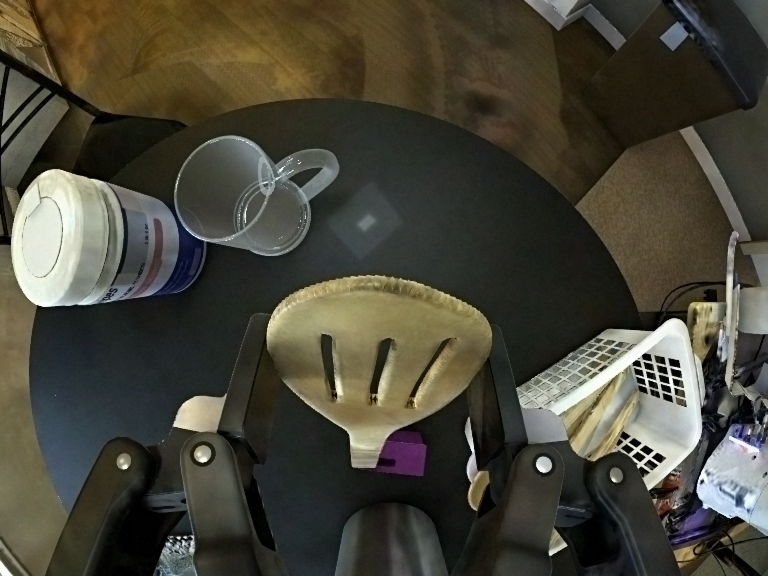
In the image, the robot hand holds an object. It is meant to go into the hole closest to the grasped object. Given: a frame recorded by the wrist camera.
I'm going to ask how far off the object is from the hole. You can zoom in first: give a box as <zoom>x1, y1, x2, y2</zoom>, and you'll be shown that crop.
<zoom>310, 430, 410, 530</zoom>
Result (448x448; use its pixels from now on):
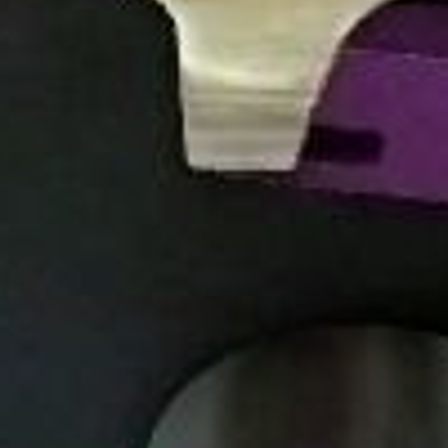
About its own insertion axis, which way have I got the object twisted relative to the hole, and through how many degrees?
Counterclockwise, through 7 degrees.
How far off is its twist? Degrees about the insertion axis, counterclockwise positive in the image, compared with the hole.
+7
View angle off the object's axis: 6°
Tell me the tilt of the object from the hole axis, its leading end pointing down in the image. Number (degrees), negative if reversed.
11
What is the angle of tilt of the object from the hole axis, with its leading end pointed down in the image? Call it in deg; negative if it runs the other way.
11
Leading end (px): (241, 156)
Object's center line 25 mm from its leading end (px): (244, 143)
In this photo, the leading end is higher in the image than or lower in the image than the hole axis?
Lower
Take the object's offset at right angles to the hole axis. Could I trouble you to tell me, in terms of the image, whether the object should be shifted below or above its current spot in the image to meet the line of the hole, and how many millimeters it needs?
Above, 3 mm
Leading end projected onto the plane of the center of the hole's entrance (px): (243, 154)
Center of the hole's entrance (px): (325, 144)
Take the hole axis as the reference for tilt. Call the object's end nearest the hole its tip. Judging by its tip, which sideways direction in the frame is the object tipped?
Left
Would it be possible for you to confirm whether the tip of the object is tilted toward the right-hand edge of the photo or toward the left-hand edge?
It is tilted toward the left-hand edge.
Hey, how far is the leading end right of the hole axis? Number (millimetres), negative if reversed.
-18
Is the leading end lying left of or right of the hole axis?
Left
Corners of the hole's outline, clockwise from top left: (270, 119), (384, 133), (380, 167), (266, 154)
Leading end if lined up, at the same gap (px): (324, 145)
